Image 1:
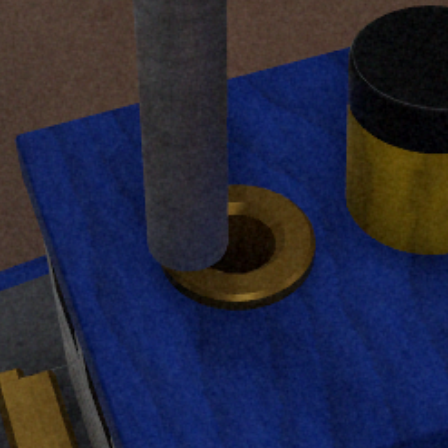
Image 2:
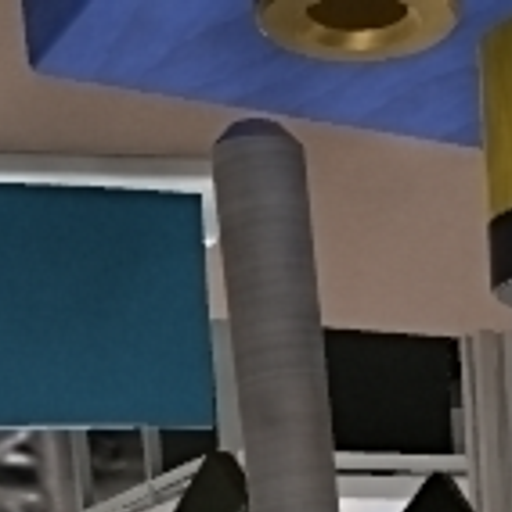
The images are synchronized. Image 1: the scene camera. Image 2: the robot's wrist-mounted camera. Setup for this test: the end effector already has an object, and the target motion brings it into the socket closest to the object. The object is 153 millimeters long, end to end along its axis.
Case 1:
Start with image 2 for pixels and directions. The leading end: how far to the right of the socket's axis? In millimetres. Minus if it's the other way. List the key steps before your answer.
Leading end at (254, 126), socket at (358, 23)
Gap along the axis ≈ 7.0 mm
Pushed straight in, it lands at (247, 35)
Its miss has a component of 111.8 px to the left
Scale that way ≈ 12.04 px/mm
Offset = 111.8 / 12.04 = 9.3 mm
Final answer: -9.3

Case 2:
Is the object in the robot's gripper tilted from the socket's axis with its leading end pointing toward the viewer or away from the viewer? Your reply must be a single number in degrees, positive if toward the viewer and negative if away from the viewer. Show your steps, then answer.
Leading end at (254, 126)
20 mm back along its center line: (281, 377)
If it were straight, that would be at (275, 376)
The difference has a component of 1.4 px away from the viewer
At about 2.3 px/mm, that's 1.4 / 2.3 = 0.6 mm
Its back end leans asin(0.6 / 20) = 2° that way, so its leading end points toward the viewer
Final answer: 2

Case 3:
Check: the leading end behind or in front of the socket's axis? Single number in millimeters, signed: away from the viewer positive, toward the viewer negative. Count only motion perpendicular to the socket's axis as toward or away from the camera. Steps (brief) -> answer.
Image 2: leading end at (254, 126), socket at (358, 23)
Image 1: leading end at (188, 252), socket at (235, 237)
Let g be the gap along the axis, d the offset away from image 2's camera, and s the offset to the right in image 2
s ≈ -9.3 mm
In image 2 it looks 7.2 mm out along the axis: 0.94 g + 0.35 d + 0.01 s = 7.2
In image 1 it looks -1.4 mm out along the axis: 0.67 g - 0.52 d + 0.53 s = -1.4
Solving: g = 7.0 mm, d = 2.2 mm
Final answer: 2.2

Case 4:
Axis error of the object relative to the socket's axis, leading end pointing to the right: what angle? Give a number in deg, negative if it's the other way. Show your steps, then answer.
Leading end at (254, 126)
20 mm back along its center line: (281, 377)
If it were straight, that would be at (275, 376)
The difference has a component of 5.5 px to the right
At about 11.45 px/mm, that's 5.5 / 11.45 = 0.5 mm
Its back end leans asin(0.5 / 20) = 1° that way, so its leading end points to the left
Final answer: -1

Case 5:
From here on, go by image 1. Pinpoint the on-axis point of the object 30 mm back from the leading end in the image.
(180, 22)

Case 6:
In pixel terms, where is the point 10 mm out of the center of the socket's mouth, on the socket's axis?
(232, 172)

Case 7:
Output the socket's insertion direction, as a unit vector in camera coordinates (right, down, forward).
[0.12, 0.76, 0.64]

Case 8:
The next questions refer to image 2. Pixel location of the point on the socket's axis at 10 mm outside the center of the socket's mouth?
(367, 154)

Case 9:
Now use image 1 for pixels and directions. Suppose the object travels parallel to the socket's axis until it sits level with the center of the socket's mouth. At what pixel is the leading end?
(192, 297)

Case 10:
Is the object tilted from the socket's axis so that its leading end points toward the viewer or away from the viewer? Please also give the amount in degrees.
0°
